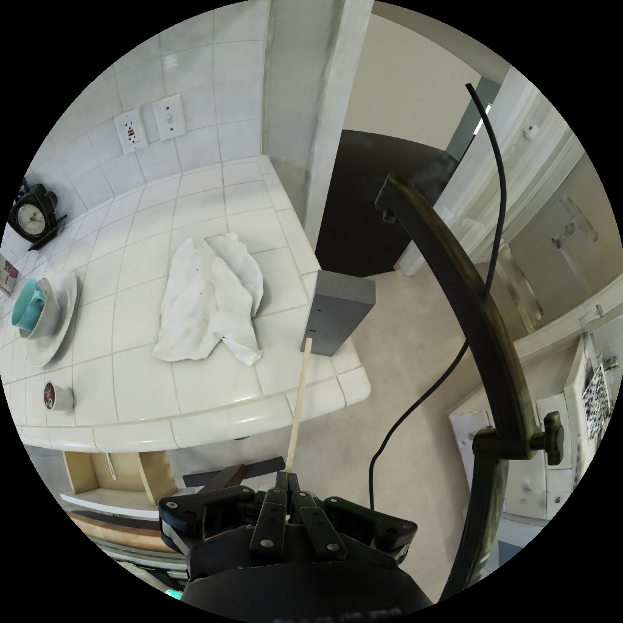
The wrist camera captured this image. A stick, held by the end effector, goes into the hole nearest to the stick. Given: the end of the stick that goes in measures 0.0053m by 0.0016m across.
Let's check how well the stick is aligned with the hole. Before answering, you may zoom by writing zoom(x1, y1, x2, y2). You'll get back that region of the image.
zoom(270, 310, 370, 410)
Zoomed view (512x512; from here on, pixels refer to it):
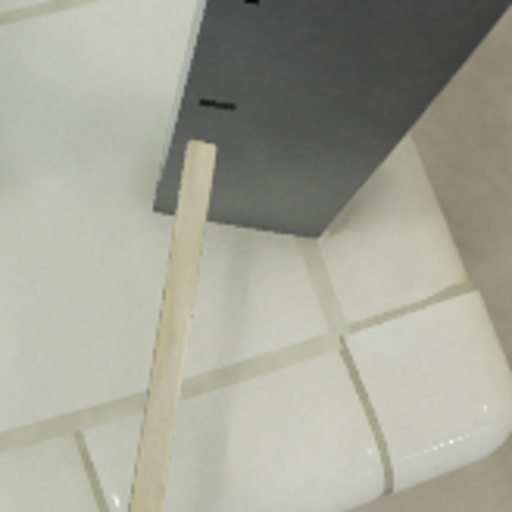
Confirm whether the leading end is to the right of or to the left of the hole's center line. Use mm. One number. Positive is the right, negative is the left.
-1.6
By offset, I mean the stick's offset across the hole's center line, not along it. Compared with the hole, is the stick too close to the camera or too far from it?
Too close
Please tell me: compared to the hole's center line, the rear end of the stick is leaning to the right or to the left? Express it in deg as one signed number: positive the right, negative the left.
-1
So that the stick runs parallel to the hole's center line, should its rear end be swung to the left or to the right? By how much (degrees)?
1° right
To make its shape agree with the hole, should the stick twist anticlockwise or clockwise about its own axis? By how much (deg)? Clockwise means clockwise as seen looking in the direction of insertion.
Can't tell exactly from this view: probably between 14° clockwise and 33° anticlockwise. I'd look again from closer, or from another side.
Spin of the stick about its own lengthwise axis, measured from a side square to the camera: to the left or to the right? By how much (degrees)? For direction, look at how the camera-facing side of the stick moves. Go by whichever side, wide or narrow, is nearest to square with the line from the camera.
Can't tell exactly from this view: somewhere between 16° left and 32° right. A closer look or another angle would help.
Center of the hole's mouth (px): (216, 104)
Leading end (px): (202, 143)
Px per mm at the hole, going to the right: 5.5
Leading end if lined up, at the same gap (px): (208, 160)
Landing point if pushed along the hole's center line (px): (211, 85)
